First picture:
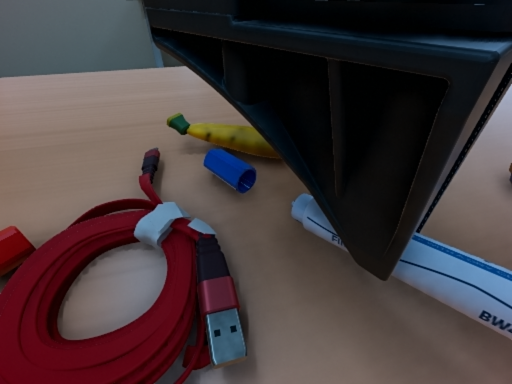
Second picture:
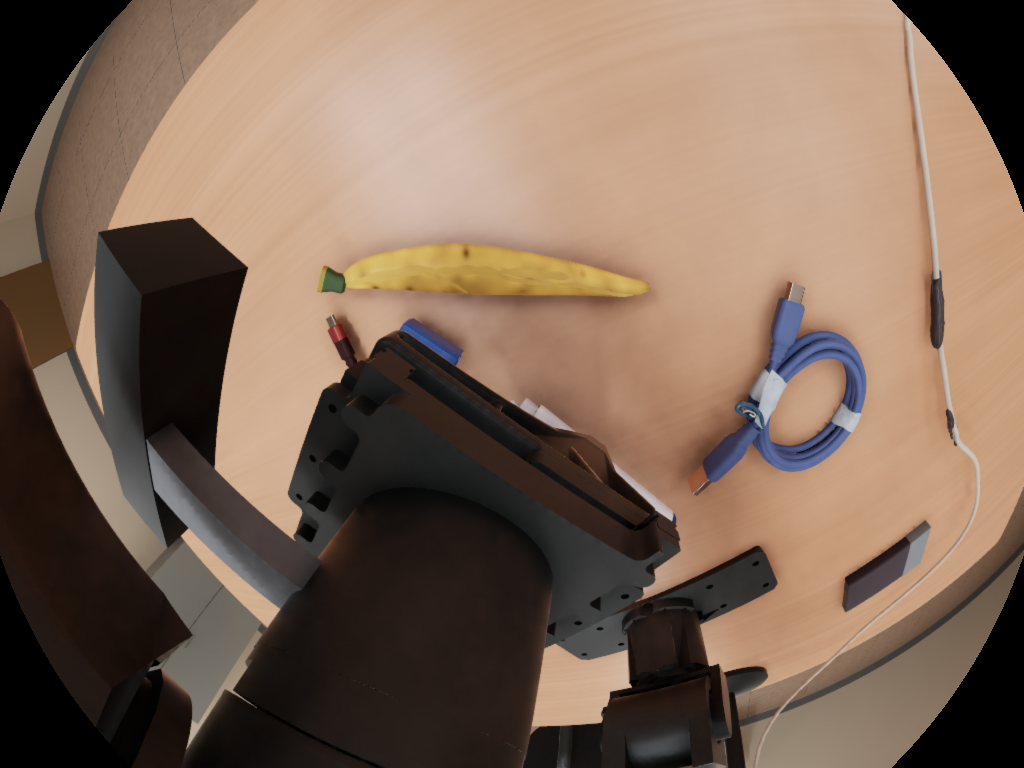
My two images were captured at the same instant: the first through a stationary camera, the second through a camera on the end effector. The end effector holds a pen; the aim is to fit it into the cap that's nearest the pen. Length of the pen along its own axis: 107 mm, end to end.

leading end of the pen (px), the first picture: (292, 202)
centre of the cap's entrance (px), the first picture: (246, 180)
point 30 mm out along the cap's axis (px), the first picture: (286, 206)
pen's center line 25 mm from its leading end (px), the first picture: (336, 223)
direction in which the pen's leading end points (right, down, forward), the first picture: [-0.68, -0.34, 0.65]
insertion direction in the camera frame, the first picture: [-0.71, -0.47, 0.53]
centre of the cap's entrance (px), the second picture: (454, 365)
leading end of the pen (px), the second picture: (509, 401)
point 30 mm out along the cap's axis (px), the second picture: (505, 399)
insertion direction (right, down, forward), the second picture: [-0.83, -0.55, -0.11]
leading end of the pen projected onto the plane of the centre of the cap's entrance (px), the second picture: (454, 365)
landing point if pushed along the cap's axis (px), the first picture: (248, 175)
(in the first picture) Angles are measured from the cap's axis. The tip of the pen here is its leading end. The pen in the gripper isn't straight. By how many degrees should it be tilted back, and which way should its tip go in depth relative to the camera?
8°, tip toward the camera
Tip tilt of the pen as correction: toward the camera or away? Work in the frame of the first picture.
As correction, the tip should be tilted 8° toward the camera.
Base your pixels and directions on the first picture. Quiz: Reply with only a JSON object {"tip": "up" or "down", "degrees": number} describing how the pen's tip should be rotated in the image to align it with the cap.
{"tip": "up", "degrees": 6}
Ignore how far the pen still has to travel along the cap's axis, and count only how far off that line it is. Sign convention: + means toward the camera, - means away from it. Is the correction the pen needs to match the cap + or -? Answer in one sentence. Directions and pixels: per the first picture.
The correction is -.
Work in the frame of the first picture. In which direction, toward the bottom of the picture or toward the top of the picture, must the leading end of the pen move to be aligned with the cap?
down
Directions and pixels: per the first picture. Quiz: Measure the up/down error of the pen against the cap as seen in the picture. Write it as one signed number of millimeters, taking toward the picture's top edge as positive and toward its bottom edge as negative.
+3.1 mm
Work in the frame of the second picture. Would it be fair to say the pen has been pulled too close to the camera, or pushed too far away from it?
pulled
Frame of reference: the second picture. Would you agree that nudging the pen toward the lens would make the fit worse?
Yes
